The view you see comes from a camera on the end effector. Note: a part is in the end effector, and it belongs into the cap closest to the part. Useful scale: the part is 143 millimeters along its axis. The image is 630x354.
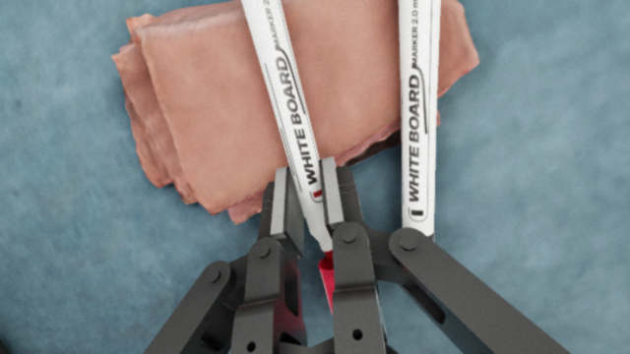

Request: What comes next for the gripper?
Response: It's lined up and straight, so slide it straight in.
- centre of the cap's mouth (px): (332, 261)
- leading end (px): (330, 257)
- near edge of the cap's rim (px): (334, 269)
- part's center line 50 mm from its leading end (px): (305, 166)
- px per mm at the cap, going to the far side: 1.1
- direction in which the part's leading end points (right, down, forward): [0.24, 0.93, 0.28]
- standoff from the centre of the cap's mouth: 0.14 cm
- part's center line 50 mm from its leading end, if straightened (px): (303, 166)
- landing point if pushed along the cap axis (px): (330, 260)
